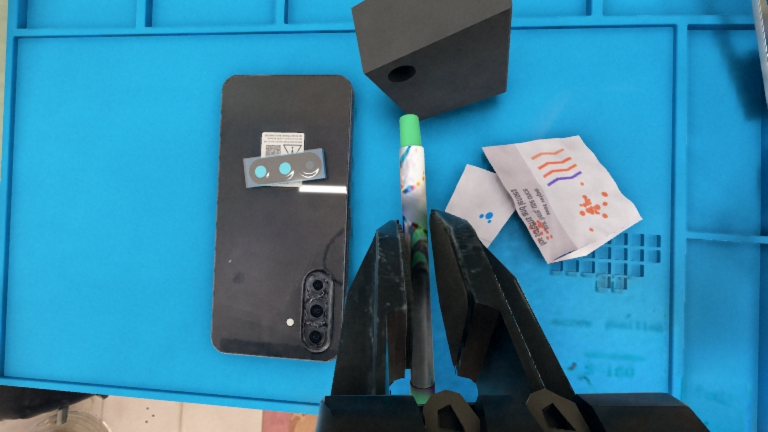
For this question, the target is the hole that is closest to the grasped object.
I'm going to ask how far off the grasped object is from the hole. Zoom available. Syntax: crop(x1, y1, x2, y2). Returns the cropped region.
crop(310, 30, 500, 220)
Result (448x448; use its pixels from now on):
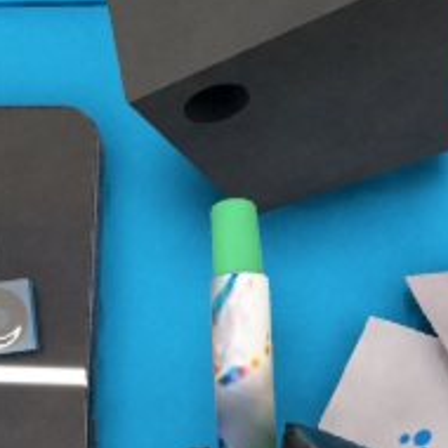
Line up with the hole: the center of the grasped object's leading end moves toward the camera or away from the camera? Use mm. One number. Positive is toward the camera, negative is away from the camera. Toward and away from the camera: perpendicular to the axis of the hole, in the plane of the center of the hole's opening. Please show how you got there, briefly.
Leading end at (233, 205), hole at (216, 104)
Gap along the axis ≈ 15.6 mm
Pushed straight in, it lands at (215, 110)
Its miss has a component of 5.8 px away from the camera
Scale that way ≈ 3.3 px/mm
Offset = 5.8 / 3.3 = 1.8 mm
Final answer: 1.8
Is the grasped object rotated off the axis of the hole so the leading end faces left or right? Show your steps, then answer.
Leading end at (233, 205)
30 mm back along its center line: (241, 392)
If it were straight, that would be at (268, 389)
The difference has a component of 27.4 px left
At about 6.35 px/mm, that's 27.4 / 6.35 = 4.3 mm
Its back end leans asin(4.3 / 30) = 8° that way, so its leading end points right
Final answer: Right
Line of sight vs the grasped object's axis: 69 degrees
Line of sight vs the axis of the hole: 62 degrees
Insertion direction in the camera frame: [-0.18, -0.98, 0.02]
